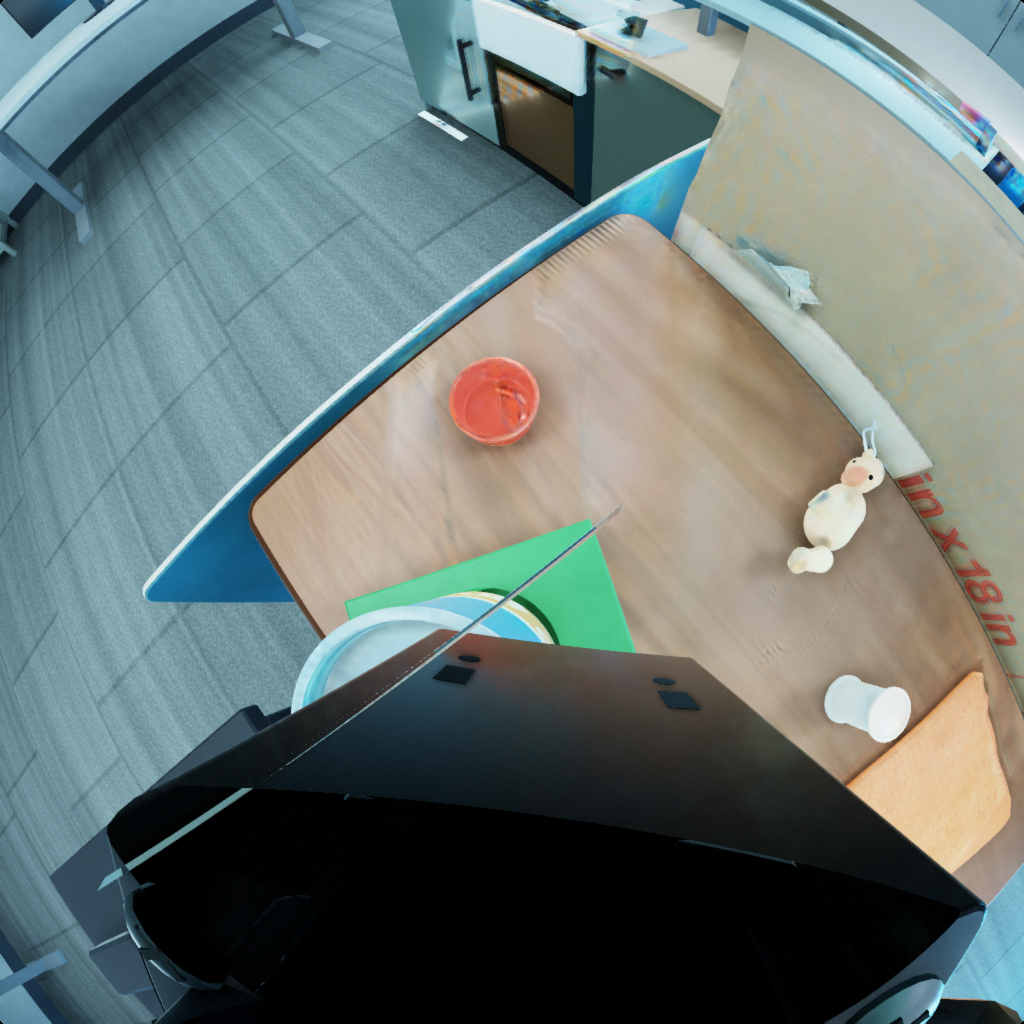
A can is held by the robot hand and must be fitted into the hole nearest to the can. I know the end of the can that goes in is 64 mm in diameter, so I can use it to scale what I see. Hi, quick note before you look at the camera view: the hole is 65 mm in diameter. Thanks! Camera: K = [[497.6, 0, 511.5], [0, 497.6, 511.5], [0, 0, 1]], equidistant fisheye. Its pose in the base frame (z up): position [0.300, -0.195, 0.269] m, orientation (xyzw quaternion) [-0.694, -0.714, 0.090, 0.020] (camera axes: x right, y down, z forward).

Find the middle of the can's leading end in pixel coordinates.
[475, 675]

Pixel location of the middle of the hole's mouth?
[486, 662]

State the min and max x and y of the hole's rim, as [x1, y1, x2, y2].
[413, 587, 562, 734]

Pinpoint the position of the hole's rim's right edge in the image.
[562, 663]

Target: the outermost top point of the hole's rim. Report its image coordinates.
[486, 587]

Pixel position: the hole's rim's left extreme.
[413, 659]

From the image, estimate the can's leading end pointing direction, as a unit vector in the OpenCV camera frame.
[0.10, 0.10, 0.99]

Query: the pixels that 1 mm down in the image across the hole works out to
2.3

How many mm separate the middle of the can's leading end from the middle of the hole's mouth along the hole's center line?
Can't tell exactly when looking along the axis: probably 17 to 40 mm. A side view would settle it.

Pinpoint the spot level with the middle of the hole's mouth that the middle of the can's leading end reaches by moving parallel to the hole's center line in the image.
[486, 664]

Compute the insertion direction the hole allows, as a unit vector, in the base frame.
[0.00, 0.00, -1.00]

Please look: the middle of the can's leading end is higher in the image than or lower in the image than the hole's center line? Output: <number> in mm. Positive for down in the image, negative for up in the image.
1

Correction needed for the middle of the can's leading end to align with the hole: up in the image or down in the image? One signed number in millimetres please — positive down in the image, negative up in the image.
-1

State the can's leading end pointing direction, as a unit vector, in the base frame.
[-0.05, 0.01, -1.00]

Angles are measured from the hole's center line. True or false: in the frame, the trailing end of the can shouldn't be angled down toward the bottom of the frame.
True
